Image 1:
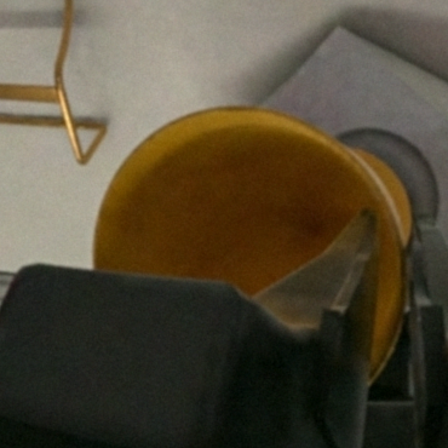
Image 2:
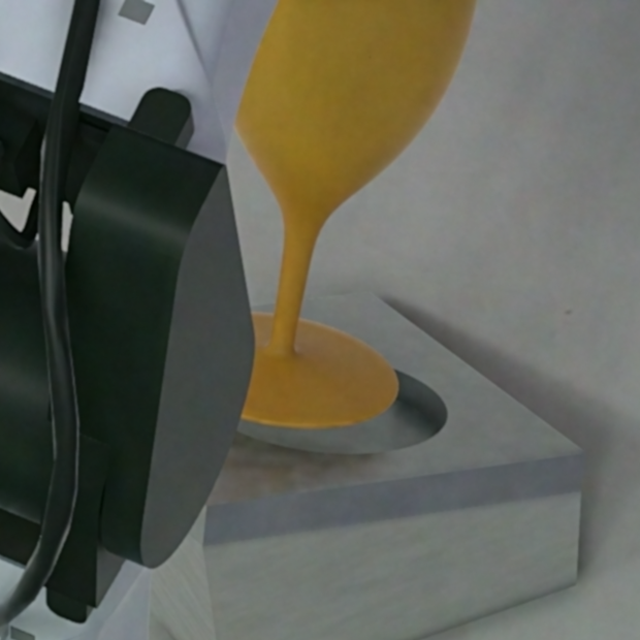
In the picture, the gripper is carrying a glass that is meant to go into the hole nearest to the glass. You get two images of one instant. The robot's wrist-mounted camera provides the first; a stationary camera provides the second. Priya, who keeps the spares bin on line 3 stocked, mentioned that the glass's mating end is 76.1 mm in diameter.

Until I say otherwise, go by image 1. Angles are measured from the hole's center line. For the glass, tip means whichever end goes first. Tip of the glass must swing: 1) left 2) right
2
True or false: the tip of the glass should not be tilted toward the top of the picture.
True
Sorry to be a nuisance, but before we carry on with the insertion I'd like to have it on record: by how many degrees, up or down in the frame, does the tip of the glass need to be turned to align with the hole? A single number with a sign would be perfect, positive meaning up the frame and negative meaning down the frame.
-2°
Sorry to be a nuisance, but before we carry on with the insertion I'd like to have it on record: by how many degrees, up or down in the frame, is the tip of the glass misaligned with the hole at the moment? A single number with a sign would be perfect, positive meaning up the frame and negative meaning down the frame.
+2°
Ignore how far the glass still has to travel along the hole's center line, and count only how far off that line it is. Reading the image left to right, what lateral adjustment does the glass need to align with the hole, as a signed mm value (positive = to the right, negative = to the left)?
+13 mm
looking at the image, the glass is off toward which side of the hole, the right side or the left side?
the left side
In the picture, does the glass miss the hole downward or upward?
It misses downward in the picture.
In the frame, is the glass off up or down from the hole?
down
